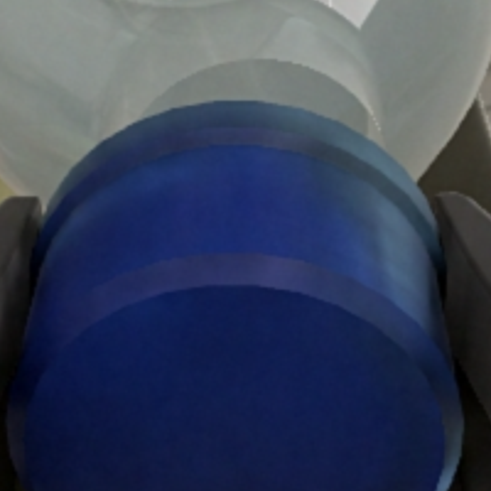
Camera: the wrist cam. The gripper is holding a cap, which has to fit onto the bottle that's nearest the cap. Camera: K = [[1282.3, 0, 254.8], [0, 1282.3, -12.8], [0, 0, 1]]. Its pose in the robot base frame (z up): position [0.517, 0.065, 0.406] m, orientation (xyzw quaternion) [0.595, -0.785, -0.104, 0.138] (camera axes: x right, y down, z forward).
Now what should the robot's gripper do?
Tilt the cap's tail end 7 deg right and 5 deg toward the camera, pivoting on its leading end. Move the cap 2.7 mm right and 2.3 mm toward the camera. Then guide it straight on.
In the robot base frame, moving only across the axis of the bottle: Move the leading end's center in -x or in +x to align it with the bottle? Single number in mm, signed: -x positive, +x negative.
-2.0
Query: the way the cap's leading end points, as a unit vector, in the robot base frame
[0.08, -0.12, -0.99]
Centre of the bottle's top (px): (253, 187)
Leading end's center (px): (239, 277)
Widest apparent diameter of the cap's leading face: 409 px
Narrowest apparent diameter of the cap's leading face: 329 px
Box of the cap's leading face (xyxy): [35, 100, 444, 431]
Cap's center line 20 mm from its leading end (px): (234, 453)
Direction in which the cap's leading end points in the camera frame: [0.01, -0.43, 0.90]
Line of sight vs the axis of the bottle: 29 deg
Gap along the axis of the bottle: 11.1 mm
